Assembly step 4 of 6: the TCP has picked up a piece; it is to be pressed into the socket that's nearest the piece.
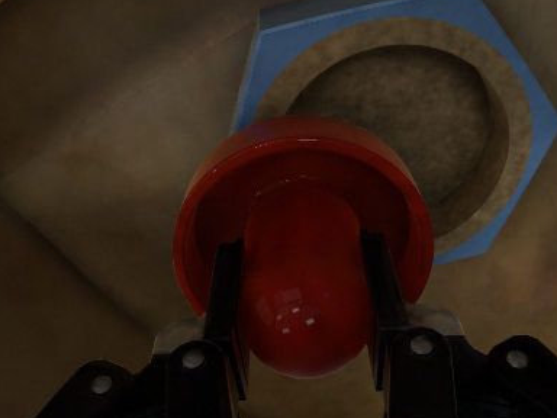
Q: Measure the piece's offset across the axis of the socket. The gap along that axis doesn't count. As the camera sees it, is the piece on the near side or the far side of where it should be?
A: the far side
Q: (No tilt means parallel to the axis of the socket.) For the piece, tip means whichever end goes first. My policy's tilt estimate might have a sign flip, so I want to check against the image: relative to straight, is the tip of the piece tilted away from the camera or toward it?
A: The tip is tilted away from the camera.
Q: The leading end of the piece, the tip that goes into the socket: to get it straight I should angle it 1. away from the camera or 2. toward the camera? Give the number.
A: 2
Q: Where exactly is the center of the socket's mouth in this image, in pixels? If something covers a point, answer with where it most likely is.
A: (396, 160)
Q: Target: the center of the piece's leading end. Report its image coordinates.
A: (302, 228)
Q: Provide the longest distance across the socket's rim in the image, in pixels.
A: 241 px
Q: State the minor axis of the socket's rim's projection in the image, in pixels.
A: 201 px
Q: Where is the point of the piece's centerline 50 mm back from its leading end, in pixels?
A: (307, 337)
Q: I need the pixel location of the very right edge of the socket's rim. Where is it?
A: (509, 135)
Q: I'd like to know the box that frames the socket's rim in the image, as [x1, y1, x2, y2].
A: [273, 44, 509, 252]
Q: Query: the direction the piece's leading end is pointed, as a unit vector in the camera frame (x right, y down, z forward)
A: [-0.02, -0.52, 0.85]
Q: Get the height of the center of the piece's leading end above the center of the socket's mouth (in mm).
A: 8 mm
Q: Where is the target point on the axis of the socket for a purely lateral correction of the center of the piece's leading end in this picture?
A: (402, 176)
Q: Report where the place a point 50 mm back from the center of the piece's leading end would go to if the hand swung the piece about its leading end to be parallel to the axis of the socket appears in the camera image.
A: (316, 360)
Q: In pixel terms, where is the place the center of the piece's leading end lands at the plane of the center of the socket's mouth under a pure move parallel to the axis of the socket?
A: (300, 211)
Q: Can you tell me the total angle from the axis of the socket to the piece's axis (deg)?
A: 9.7°
